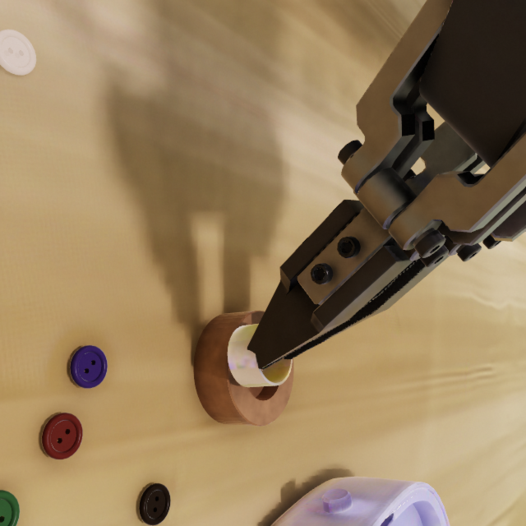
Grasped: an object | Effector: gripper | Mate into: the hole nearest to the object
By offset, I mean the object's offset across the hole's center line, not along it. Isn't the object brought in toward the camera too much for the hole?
Yes
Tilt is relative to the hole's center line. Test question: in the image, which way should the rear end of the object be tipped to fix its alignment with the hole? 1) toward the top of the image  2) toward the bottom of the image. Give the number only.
2
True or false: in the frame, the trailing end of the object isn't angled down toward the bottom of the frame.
True
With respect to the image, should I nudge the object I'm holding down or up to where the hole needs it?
down
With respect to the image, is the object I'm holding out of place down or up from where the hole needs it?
up
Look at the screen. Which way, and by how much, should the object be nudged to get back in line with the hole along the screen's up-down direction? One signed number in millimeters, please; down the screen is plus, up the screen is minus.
+4 mm
